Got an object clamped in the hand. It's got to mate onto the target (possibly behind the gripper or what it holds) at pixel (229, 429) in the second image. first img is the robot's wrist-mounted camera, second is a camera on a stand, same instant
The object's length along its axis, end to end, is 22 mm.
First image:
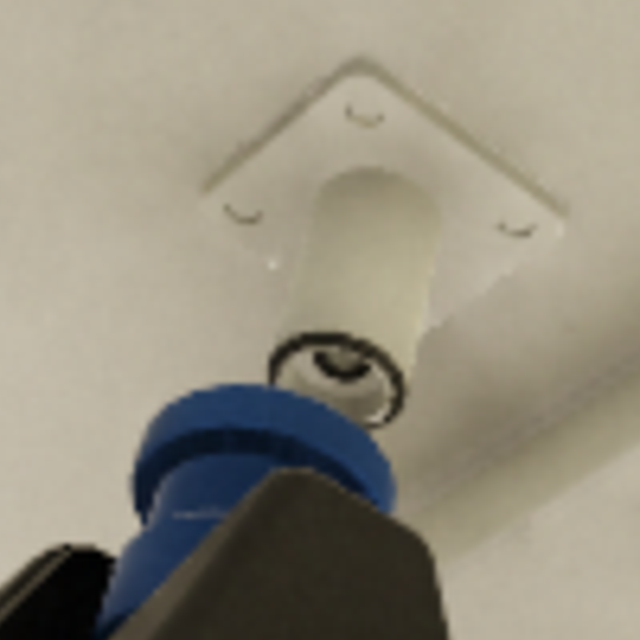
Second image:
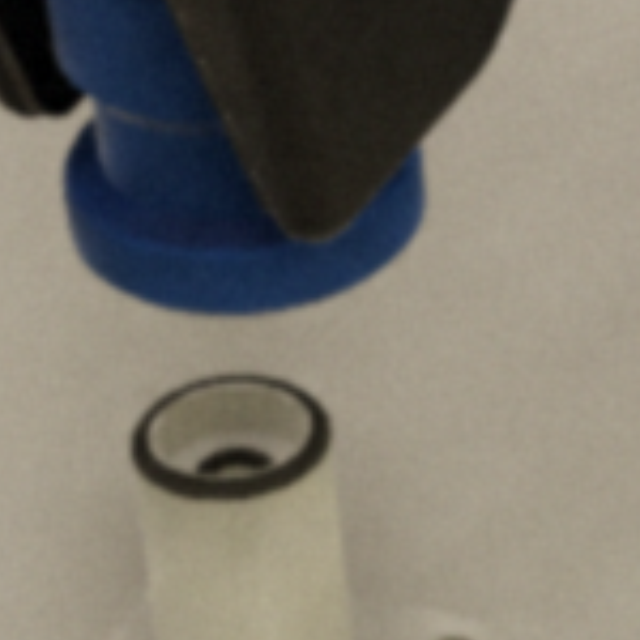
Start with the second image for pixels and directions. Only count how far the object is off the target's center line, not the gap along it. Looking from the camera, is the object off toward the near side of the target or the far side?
Far side
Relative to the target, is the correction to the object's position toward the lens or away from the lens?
Toward the lens
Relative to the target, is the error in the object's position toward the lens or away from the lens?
Away from the lens
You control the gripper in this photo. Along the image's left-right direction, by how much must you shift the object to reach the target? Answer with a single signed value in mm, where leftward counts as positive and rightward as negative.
+1.8 mm
